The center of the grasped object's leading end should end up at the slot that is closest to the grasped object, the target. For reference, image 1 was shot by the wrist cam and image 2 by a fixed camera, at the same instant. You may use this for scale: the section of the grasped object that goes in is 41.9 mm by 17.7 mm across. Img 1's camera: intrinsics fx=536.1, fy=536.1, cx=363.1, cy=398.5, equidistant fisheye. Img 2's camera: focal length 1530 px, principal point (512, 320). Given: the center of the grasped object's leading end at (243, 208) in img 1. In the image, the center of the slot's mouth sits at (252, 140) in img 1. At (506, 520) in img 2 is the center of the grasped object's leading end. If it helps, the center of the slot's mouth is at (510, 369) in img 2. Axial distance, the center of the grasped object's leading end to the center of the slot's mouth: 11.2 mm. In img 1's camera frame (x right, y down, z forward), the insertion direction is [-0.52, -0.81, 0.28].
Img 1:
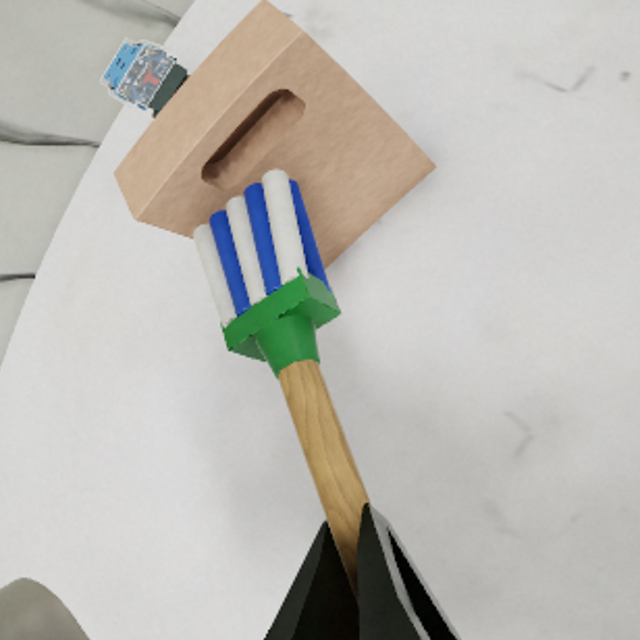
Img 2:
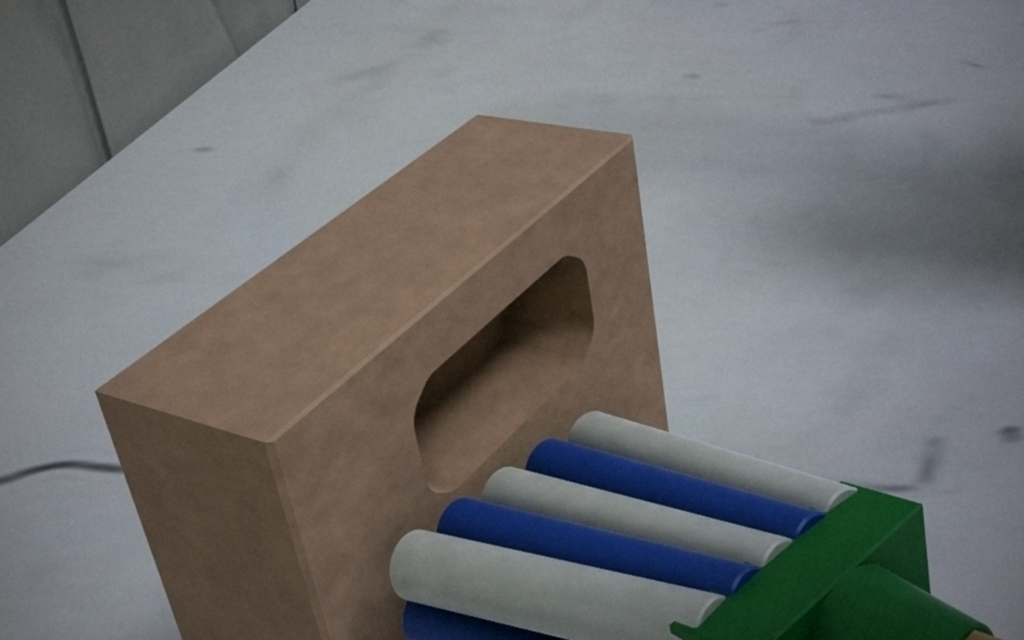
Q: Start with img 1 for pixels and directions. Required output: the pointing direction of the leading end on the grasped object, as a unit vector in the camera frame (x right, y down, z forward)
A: [-0.35, -0.88, 0.31]

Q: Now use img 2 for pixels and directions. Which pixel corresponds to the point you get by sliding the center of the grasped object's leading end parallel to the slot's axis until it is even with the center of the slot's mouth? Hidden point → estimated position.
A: (439, 500)

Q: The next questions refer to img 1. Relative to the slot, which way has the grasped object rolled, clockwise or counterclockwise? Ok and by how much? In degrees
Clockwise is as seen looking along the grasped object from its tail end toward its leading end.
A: 4° clockwise

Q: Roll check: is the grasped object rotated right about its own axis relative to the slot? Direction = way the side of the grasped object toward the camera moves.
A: yes

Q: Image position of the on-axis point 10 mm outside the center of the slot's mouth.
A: (264, 156)

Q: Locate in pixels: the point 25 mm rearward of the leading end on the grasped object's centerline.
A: (261, 261)

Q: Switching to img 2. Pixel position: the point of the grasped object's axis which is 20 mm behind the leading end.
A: (620, 563)

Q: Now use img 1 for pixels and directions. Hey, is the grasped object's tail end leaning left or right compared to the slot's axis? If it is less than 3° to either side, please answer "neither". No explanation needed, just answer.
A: left

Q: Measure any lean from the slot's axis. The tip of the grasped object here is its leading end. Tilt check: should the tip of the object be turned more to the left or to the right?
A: left

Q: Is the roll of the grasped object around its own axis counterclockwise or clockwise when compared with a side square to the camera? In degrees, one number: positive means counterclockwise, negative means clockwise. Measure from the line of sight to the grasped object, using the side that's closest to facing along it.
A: +28

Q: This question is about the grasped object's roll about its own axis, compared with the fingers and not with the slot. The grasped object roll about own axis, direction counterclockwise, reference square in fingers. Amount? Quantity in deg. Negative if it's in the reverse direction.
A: -1

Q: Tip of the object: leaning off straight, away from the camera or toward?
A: Away

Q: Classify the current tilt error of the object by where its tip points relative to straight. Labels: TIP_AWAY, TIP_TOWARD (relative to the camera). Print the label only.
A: TIP_AWAY

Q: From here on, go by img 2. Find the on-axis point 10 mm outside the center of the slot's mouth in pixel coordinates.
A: (570, 384)

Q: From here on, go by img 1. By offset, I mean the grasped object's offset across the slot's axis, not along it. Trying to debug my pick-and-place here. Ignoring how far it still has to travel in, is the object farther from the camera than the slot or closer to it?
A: Farther

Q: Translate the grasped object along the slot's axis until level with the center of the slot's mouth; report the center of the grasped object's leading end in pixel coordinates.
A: (231, 189)

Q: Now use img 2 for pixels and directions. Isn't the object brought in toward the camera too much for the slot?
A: Yes
